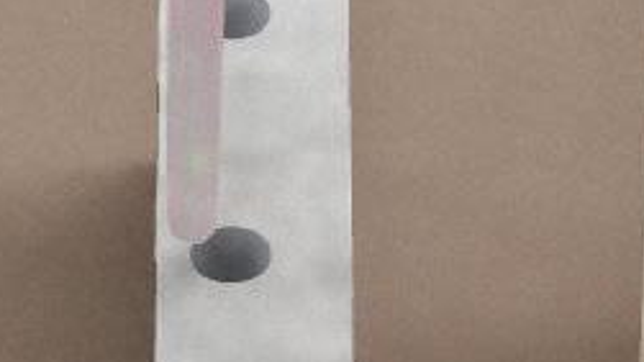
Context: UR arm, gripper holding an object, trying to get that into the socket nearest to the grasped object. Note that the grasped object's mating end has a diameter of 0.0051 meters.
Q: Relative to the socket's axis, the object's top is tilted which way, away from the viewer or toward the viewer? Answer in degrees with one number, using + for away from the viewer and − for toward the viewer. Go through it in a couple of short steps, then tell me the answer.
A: If it were straight, the object would be seen about 47° from end-on
It's seen about 61° from end-on
Its top leans 61 - 47 = 14° away from the viewer, so its leading end points toward the viewer
Answer: 14
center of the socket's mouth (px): (230, 254)
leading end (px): (191, 237)
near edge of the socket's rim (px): (230, 283)
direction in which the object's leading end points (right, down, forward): [0.02, 0.88, 0.48]
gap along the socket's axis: 2.9 mm
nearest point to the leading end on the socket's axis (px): (230, 231)
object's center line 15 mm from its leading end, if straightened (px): (191, 116)
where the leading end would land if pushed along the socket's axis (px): (192, 260)
